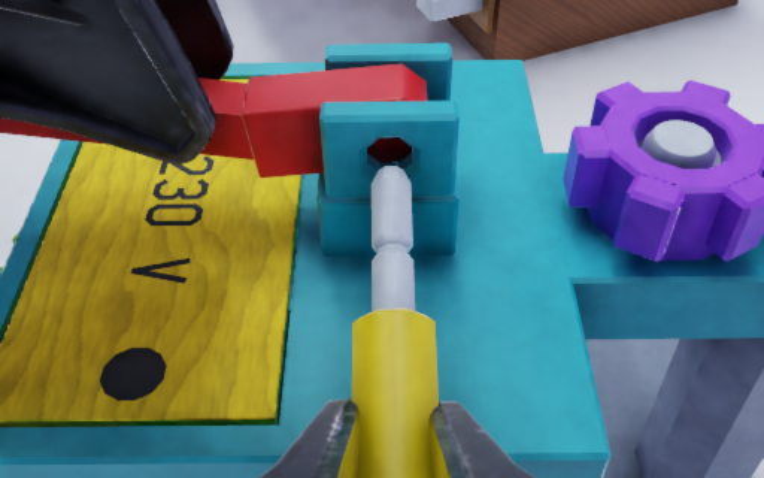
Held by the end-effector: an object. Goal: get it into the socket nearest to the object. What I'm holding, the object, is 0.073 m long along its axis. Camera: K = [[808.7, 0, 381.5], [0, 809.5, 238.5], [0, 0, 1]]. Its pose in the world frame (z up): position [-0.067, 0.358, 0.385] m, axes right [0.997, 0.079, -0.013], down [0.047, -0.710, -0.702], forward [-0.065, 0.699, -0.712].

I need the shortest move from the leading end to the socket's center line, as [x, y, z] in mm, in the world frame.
[-0.2, 0.0, 0.1]

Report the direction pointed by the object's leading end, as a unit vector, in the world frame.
[-0.08, 0.96, 0.28]
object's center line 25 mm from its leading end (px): [393, 281]
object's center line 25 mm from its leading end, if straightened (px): [390, 261]

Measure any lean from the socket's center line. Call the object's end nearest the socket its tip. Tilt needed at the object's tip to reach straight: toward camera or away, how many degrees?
Away, 16°

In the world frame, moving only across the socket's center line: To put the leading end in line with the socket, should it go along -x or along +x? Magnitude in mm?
0.2 mm -x
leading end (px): [390, 171]

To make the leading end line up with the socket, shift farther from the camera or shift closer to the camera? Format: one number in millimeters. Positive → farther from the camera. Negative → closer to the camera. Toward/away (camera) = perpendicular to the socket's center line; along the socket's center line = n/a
-0.1

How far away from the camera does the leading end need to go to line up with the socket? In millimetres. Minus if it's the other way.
-0.1
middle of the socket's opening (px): [390, 159]
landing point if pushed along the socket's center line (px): [391, 160]
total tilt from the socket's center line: 16 degrees
